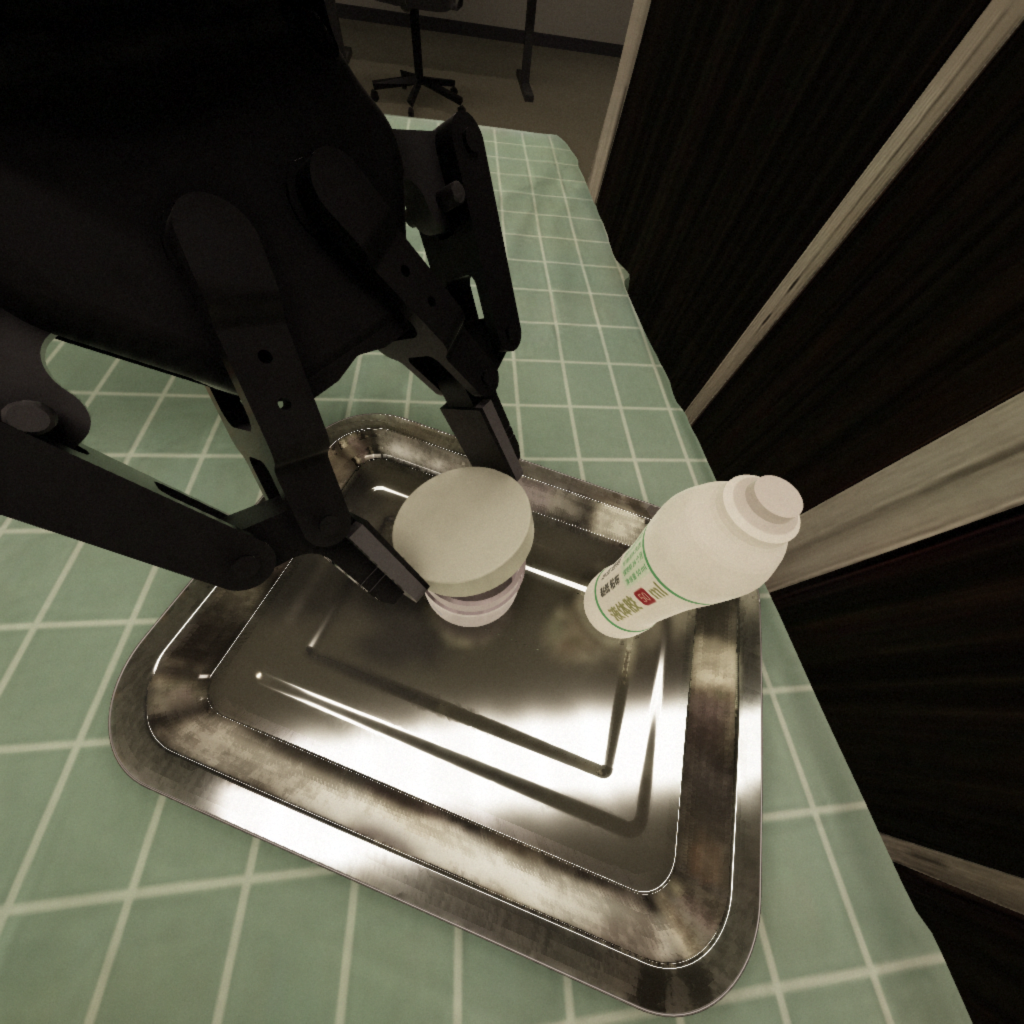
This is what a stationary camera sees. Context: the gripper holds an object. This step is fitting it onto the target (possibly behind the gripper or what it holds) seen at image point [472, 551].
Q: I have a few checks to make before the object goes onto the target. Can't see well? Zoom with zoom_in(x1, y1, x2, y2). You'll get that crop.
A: zoom_in(320, 410, 560, 650)
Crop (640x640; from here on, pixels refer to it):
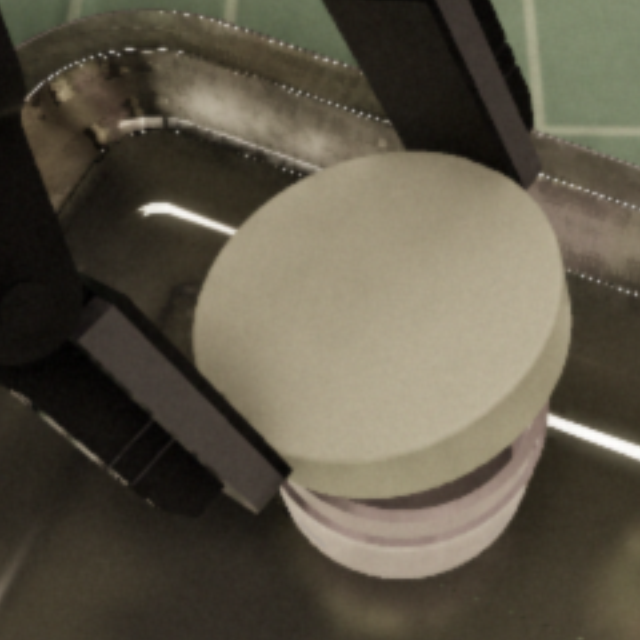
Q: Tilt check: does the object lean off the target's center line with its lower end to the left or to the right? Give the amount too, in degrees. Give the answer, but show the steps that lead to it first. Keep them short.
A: Lower end at (394, 331)
10 mm back along its center line: (377, 293)
If it were straight, that would be at (394, 302)
The difference has a component of 17.3 px to the left
At about 7.21 px/mm, that's 17.3 / 7.21 = 2.4 mm
Its upper end leans asin(2.4 / 10) = 14° that way, so its lower end points to the right
=> Right, 14°
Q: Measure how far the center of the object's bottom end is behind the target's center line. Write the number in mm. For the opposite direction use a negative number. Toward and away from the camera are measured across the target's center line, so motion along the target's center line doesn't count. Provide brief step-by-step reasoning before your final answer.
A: Lower end at (394, 331), target at (406, 376)
Gap along the axis ≈ 8.7 mm
Pushed straight on, it lands at (395, 354)
Its miss has a component of 21.6 px away from the viewer
Scale that way ≈ 5.96 px/mm
Offset = 21.6 / 5.96 = 3.6 mm
=> +3.6
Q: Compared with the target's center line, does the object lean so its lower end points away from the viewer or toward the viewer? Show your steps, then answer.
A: Lower end at (394, 331)
10 mm back along its center line: (377, 293)
If it were straight, that would be at (394, 302)
The difference has a component of 10.7 px away from the viewer
At about 6.4 px/mm, that's 10.7 / 6.4 = 1.7 mm
Its upper end leans asin(1.7 / 10) = 10° that way, so its lower end points toward the viewer
=> Toward
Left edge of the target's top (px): (255, 379)
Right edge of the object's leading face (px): (570, 305)
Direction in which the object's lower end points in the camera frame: [0.15, 0.59, 0.79]
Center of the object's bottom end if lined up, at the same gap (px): (406, 354)
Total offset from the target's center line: 4.0 mm
